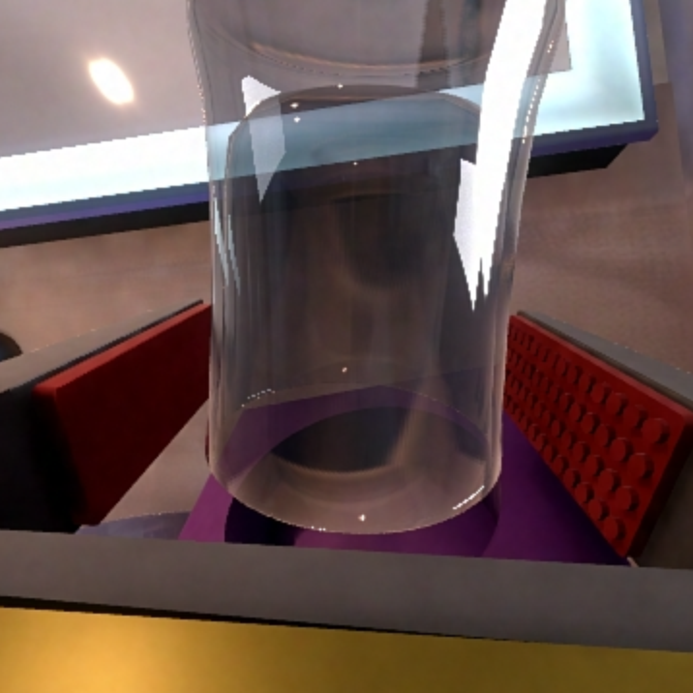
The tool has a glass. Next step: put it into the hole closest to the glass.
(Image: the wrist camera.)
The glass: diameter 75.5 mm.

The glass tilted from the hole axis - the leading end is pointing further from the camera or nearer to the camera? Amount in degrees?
Nearer, 5°
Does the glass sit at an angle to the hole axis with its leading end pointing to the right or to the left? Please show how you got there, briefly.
Leading end at (351, 434)
50 mm back along its center line: (362, 232)
If it were straight, that would be at (293, 244)
The difference has a component of 71.6 px to the right
At about 4.77 px/mm, that's 71.6 / 4.77 = 15.0 mm
Its rear end leans asin(15.0 / 50) = 17° that way, so its leading end points to the left
Answer: Left
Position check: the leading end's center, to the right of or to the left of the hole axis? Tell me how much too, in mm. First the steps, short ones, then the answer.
Leading end at (351, 434), hole at (354, 486)
Gap along the axis ≈ 19.2 mm
Pushed straight in, it lands at (367, 484)
Its miss has a component of 13.2 px to the right
Scale that way ≈ 3.36 px/mm
Offset = 13.2 / 3.36 = 3.9 mm
Answer: Right, 3.9 mm
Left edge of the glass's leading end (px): (207, 441)
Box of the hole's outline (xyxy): [224, 406, 501, 626]
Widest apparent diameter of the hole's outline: 284 px
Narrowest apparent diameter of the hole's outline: 210 px
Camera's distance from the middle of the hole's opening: 11.8 cm
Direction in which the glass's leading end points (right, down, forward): [-0.03, 0.90, 0.43]
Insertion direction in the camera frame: [0.26, 0.81, 0.52]
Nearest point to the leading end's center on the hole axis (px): (337, 437)
